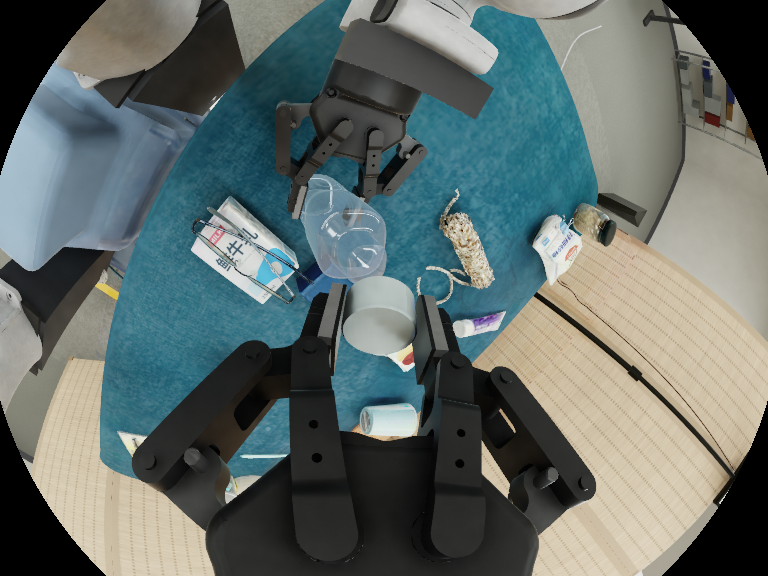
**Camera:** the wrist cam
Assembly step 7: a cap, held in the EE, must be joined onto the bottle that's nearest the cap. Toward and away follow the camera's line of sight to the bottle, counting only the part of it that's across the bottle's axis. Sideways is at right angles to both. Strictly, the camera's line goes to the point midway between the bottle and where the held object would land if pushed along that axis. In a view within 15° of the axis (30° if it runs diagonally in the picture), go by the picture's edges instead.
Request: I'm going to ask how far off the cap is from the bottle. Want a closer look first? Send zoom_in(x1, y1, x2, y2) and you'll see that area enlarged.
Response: zoom_in(280, 190, 430, 340)
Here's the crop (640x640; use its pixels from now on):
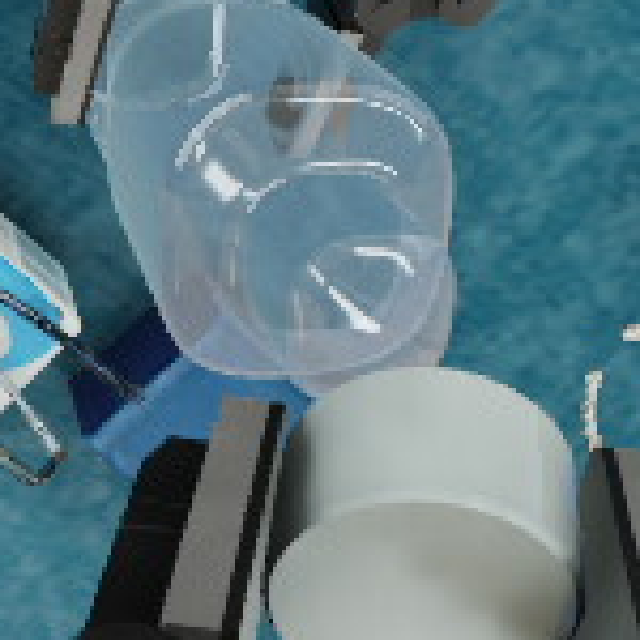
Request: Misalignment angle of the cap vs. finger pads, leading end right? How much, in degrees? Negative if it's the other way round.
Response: 1
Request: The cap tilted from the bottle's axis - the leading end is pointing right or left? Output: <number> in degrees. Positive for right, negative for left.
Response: 25
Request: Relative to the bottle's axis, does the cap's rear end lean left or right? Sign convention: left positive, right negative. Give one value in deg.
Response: 25
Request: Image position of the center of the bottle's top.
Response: [371, 319]
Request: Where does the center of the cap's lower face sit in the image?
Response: [427, 485]
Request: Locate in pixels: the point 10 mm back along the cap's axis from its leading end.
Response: [424, 551]
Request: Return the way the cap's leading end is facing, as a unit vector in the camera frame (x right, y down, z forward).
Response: [0.02, -0.67, 0.75]
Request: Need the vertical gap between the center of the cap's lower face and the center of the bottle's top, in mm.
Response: 38.0 mm
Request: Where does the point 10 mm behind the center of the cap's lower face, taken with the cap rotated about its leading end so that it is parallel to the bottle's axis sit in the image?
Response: [463, 537]
